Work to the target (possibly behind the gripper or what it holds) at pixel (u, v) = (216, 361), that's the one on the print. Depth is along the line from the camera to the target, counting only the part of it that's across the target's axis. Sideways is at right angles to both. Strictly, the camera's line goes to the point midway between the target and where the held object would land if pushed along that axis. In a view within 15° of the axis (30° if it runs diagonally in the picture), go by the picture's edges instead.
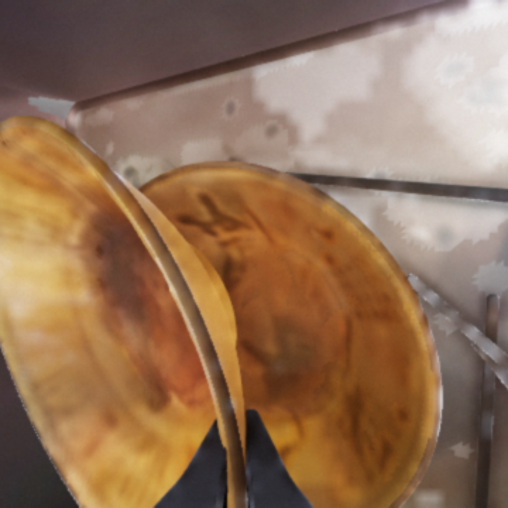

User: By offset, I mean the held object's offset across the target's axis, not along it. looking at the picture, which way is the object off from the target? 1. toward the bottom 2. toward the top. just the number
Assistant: 2
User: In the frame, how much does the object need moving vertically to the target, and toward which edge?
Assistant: 33.1 mm, toward the bottom edge
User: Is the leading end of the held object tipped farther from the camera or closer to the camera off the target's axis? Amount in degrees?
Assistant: Closer, 12.8°
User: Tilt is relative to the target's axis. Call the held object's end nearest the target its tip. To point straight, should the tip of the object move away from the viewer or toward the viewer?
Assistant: away
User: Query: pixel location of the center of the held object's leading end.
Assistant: (178, 309)
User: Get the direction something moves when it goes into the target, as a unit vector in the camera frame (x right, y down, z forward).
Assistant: [0.47, -0.16, 0.87]
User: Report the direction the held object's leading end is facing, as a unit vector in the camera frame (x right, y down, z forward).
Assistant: [0.63, -0.24, 0.74]
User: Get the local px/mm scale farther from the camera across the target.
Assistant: 1.5
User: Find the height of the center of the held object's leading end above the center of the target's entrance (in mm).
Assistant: 11.4 mm
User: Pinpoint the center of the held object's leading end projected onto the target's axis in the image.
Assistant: (204, 371)
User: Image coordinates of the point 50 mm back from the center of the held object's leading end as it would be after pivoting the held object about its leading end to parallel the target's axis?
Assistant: (95, 349)
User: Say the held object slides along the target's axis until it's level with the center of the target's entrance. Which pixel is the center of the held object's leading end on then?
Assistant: (191, 302)
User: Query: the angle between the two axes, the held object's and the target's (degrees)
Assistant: 13.1°
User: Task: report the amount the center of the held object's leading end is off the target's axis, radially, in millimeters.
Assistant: 33.8 mm
